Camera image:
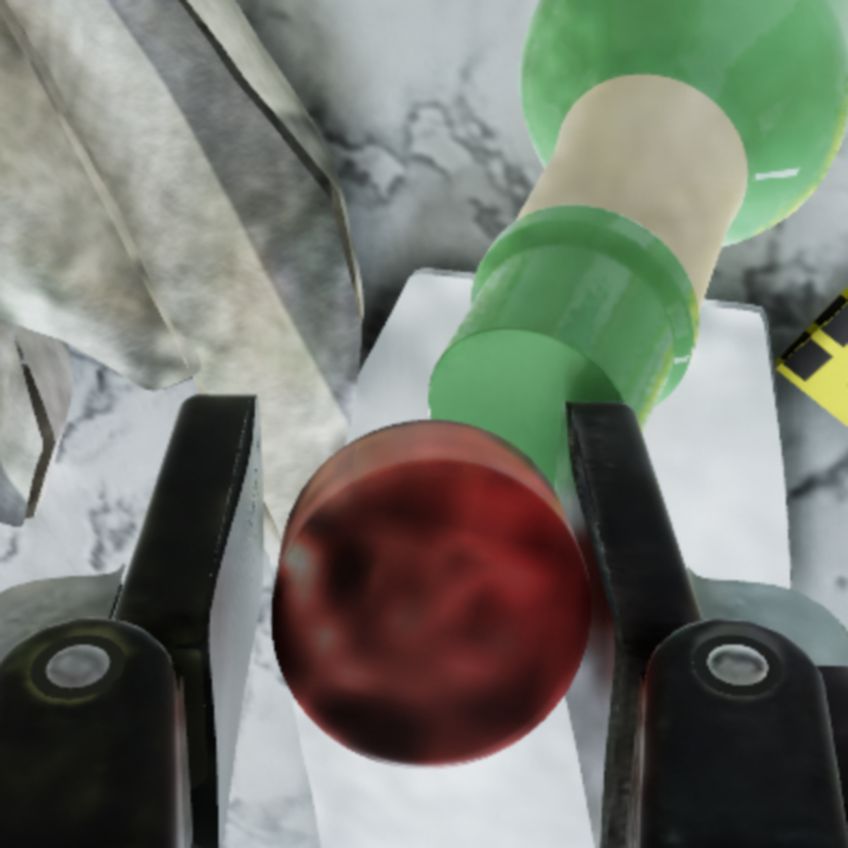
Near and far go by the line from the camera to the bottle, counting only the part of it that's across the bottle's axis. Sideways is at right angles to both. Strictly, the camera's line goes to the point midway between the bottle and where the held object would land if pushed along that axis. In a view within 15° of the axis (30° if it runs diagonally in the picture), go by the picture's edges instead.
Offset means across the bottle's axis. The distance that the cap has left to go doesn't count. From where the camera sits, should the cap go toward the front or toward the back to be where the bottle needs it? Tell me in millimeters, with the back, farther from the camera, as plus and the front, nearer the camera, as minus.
+2.6 mm
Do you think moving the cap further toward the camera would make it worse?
Yes
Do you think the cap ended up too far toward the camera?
Yes
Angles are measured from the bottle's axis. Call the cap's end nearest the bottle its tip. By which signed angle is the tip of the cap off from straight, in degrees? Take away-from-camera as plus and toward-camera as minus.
+30°
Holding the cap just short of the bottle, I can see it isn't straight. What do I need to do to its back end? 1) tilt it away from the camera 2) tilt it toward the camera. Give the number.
1
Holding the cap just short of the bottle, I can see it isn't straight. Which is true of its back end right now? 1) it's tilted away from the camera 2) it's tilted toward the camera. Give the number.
2
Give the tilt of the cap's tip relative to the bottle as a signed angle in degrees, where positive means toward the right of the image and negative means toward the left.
-14°
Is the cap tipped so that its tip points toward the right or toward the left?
Its tip points toward the left.
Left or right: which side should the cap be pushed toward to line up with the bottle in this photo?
right
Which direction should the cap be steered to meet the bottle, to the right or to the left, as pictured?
It should be steered to the right.
